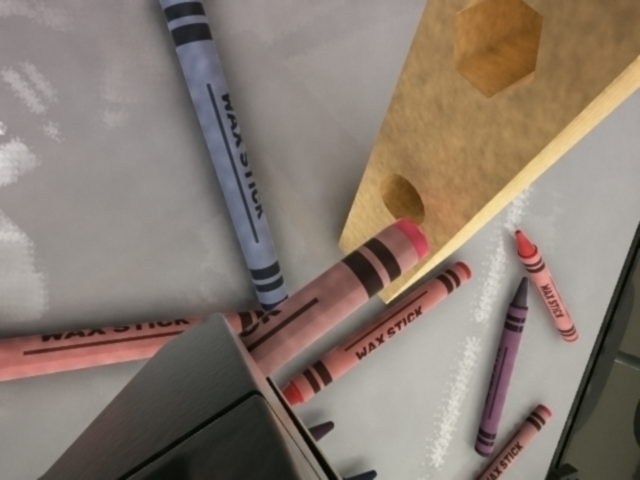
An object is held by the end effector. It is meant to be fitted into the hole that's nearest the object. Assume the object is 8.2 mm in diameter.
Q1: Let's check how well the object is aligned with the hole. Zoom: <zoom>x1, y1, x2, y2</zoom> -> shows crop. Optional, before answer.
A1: <zoom>270, 100, 590, 420</zoom>
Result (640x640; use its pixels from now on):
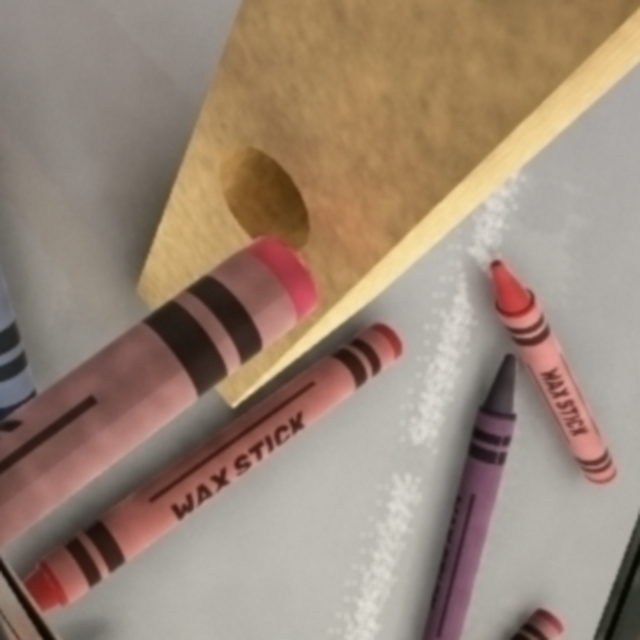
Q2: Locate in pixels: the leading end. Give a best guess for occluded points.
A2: (289, 270)
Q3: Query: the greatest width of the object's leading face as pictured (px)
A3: 90 px
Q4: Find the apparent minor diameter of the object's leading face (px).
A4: 35 px
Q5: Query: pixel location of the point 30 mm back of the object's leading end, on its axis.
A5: (12, 475)
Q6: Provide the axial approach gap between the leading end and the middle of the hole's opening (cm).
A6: 0.62 cm
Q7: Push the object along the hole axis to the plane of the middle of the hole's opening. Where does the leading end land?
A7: (337, 235)
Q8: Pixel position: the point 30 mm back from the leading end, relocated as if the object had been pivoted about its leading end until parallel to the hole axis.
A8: (10, 471)
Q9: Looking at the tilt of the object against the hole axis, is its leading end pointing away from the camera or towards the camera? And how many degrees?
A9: Towards, 9°
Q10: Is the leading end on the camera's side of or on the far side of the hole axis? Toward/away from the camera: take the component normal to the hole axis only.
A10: Camera's side
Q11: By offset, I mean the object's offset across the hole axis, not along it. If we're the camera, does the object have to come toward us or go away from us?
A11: away from us
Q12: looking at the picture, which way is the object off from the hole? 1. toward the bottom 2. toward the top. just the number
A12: 1
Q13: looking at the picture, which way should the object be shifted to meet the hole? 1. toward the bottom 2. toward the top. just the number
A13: 2
